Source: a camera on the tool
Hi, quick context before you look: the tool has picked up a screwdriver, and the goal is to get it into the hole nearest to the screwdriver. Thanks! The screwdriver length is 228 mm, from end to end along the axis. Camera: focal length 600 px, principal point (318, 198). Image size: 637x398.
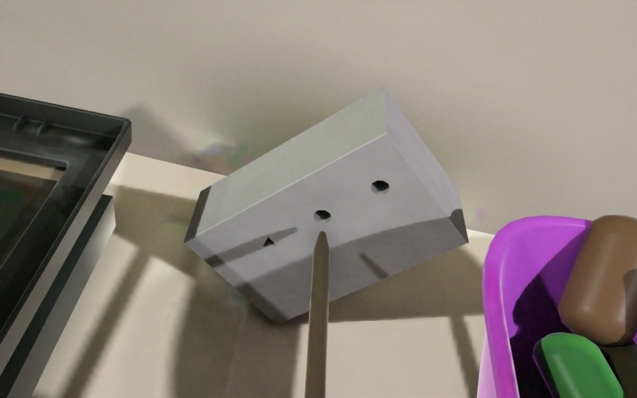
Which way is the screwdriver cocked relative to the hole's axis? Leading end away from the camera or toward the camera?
away
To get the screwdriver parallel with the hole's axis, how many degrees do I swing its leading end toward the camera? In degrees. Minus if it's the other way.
4
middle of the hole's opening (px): (322, 216)
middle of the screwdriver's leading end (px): (322, 233)
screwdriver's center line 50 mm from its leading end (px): (317, 349)
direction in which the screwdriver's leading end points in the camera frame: [0.03, -0.58, 0.82]
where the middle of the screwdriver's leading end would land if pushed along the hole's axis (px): (323, 216)
